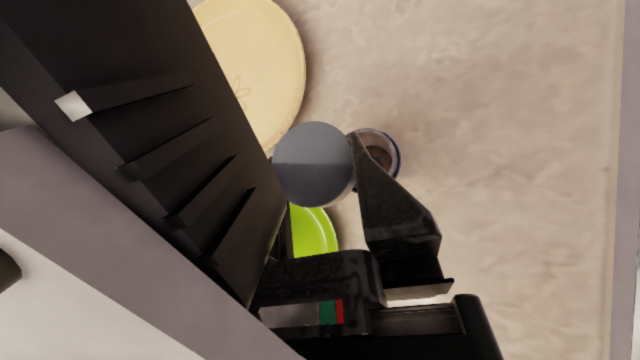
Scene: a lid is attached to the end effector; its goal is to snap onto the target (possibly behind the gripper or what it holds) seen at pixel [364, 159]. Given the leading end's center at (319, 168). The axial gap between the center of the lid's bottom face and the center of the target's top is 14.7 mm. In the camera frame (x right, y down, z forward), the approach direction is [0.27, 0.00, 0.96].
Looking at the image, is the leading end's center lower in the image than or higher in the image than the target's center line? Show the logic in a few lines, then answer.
Leading end at (319, 168), target at (364, 159)
Gap along the axis ≈ 14.7 mm
Pushed straight on, it lands at (325, 169)
Its miss has a component of 9.7 px down in the image
Scale that way ≈ 1.49 px/mm
Offset = 9.7 / 1.49 = 6.5 mm
So: lower
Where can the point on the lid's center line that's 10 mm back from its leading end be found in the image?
(314, 165)
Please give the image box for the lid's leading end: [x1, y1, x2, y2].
[284, 130, 358, 207]
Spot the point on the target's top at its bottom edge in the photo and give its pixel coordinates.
(364, 190)
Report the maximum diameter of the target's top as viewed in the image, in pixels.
64 px
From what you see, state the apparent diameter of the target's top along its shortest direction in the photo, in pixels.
61 px
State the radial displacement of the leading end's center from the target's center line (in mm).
27.0 mm
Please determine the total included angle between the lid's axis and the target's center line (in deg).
7 degrees
